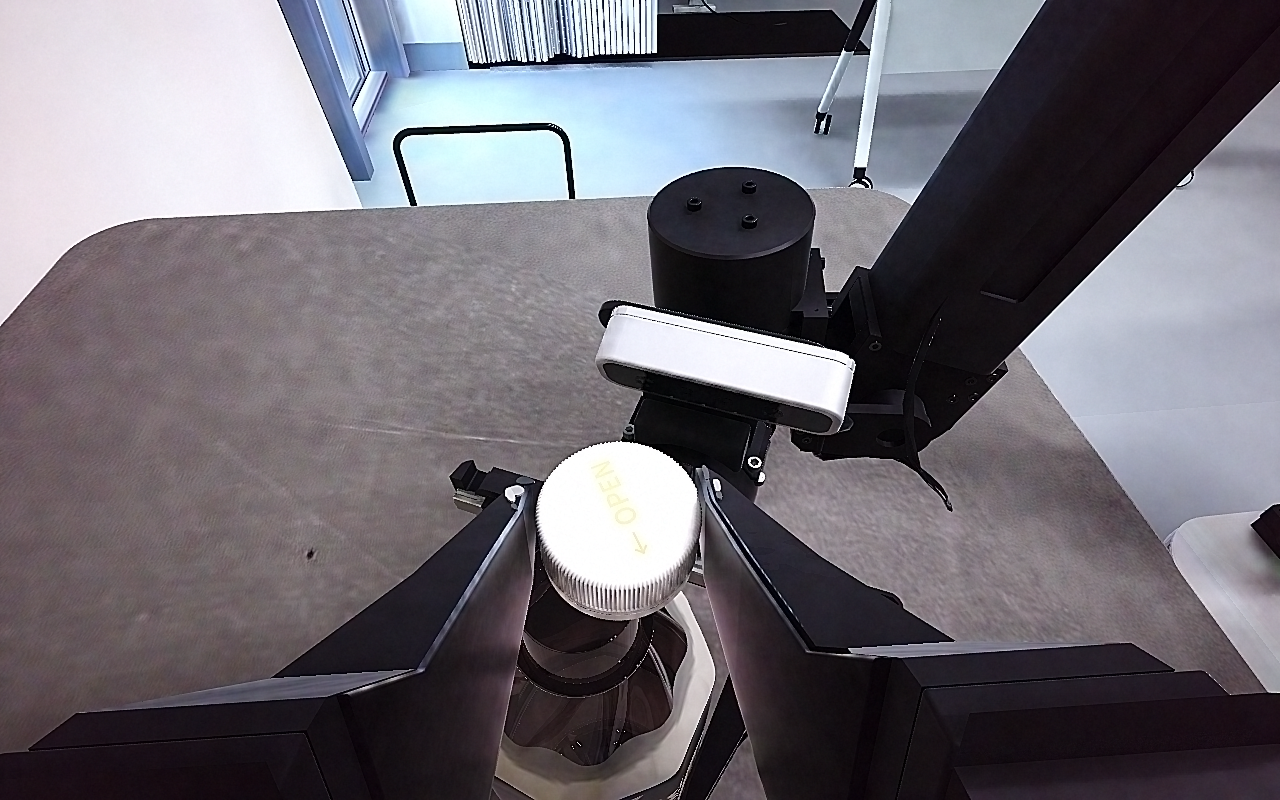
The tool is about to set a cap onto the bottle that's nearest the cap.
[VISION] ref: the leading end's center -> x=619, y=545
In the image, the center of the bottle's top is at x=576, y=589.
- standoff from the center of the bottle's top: 5.2 mm
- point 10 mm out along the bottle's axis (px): x=572, y=565

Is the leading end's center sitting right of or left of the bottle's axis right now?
right

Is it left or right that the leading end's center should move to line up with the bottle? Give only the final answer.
left

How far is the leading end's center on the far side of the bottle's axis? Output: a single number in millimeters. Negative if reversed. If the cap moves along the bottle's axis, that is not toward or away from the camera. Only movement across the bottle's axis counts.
+5.7
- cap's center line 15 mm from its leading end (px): x=618, y=507
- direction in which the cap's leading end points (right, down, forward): [-0.02, 0.63, 0.78]
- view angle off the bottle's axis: 26°

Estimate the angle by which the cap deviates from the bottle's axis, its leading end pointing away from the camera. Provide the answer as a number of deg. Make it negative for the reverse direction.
+3
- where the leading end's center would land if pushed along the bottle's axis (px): x=619, y=558
